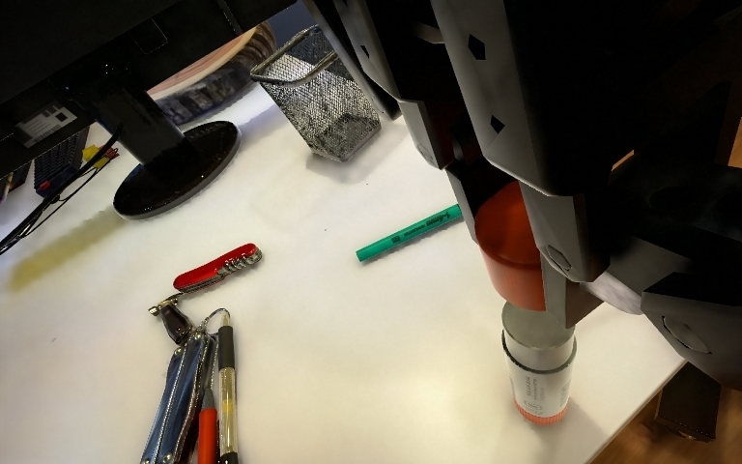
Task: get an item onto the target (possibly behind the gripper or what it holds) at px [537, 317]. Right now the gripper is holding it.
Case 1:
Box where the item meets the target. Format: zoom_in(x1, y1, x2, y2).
zoom_in(420, 150, 660, 390)
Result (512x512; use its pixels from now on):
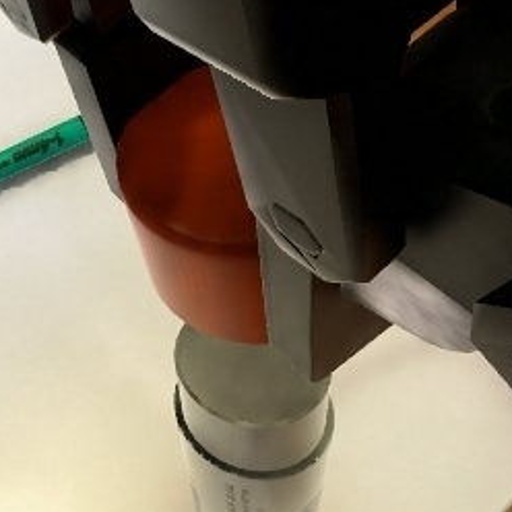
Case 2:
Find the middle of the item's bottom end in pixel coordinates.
(249, 250)
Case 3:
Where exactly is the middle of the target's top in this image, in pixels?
(249, 358)
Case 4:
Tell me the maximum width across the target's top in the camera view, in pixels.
161
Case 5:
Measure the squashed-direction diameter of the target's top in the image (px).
129
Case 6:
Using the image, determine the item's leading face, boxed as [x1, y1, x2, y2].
[146, 167, 365, 344]
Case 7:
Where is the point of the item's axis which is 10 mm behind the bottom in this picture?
(244, 213)
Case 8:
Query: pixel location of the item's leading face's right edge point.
(365, 250)
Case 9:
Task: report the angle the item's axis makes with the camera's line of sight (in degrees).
27.8
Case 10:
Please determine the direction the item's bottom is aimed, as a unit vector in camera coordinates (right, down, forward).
[0.41, 0.54, 0.74]
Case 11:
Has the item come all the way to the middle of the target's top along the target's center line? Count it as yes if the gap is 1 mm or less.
No
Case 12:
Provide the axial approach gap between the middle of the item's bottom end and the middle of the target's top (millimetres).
32
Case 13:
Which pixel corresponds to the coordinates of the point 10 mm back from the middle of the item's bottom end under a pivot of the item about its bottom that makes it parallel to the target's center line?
(248, 207)
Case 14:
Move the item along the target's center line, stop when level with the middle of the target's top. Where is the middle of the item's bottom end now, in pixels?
(251, 355)
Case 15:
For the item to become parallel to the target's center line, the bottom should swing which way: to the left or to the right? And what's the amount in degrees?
2.8° left
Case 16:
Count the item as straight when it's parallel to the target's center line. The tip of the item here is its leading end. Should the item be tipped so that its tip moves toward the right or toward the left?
Its tip should move toward the left.
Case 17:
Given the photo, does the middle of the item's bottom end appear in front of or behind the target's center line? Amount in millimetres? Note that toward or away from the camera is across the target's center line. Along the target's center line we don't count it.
0 mm
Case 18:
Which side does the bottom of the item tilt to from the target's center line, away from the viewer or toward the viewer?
Away
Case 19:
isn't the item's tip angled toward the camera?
no
